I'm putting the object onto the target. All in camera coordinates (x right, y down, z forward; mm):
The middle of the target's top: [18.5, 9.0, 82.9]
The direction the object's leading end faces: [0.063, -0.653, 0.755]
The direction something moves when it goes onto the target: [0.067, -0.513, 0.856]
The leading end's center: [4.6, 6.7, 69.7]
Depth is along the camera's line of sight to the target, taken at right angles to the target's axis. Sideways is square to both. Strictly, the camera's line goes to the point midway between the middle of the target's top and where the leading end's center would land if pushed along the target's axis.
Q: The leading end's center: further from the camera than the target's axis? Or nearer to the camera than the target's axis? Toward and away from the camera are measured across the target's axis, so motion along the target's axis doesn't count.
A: Nearer

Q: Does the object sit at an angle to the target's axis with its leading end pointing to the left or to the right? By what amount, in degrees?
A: Right, 1°

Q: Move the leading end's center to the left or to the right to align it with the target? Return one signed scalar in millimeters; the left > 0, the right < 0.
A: -12

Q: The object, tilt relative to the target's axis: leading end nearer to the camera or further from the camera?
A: Nearer
